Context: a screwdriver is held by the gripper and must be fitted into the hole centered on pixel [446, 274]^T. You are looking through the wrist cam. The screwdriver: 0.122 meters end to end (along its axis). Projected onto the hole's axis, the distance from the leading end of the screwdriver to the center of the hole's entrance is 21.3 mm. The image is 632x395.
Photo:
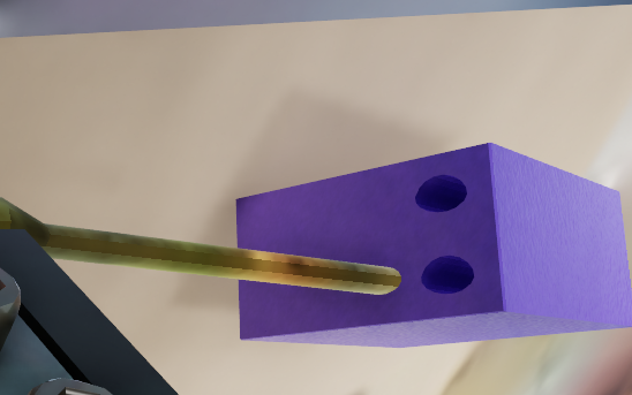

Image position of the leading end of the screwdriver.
(384, 281)
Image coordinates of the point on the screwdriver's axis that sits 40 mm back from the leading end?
(96, 244)
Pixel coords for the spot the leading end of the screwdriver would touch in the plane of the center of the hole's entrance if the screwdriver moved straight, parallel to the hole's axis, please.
(468, 292)
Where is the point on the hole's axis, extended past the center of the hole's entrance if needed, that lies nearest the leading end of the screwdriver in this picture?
(361, 261)
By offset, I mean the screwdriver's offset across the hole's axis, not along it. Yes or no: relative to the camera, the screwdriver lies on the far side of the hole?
No
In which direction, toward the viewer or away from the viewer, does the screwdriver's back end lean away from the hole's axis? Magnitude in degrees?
Away, 12°
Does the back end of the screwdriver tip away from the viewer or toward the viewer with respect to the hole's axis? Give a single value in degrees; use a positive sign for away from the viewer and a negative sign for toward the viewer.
+12
